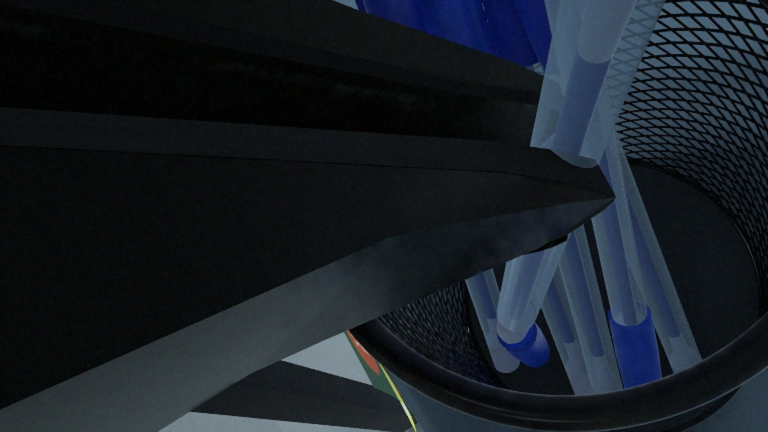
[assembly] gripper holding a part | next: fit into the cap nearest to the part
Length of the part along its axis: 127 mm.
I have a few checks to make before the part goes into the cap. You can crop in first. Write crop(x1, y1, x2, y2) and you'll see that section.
crop(430, 280, 530, 380)
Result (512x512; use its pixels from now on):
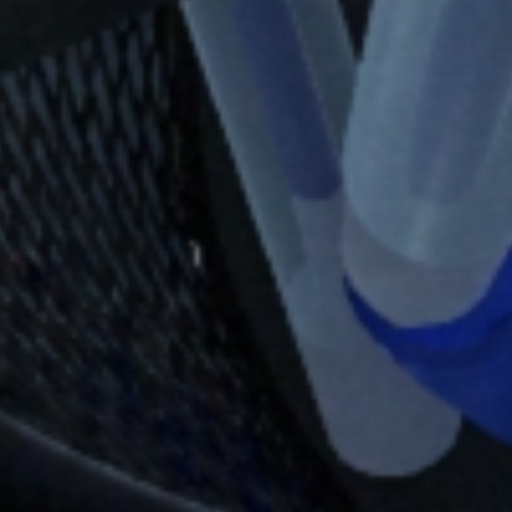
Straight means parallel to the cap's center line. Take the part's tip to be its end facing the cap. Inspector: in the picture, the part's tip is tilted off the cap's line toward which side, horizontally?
Left
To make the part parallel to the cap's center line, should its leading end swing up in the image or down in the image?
up
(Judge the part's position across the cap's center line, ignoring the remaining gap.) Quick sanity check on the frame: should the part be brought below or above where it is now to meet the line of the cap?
Above
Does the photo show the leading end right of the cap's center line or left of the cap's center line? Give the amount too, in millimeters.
1.8 mm left
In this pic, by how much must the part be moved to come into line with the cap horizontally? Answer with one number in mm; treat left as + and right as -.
-1.8 mm
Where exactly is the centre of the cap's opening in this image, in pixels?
(444, 264)
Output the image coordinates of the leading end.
(397, 321)
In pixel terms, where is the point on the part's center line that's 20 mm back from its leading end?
(432, 203)
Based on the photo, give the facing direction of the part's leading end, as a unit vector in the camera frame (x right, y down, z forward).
[0.10, 0.41, 0.91]
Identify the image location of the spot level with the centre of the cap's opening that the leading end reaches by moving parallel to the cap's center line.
(408, 332)
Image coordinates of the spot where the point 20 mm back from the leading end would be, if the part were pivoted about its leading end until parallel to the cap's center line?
(317, 246)
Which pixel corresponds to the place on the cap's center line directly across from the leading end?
(433, 252)
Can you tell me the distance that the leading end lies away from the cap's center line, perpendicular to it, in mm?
3.5
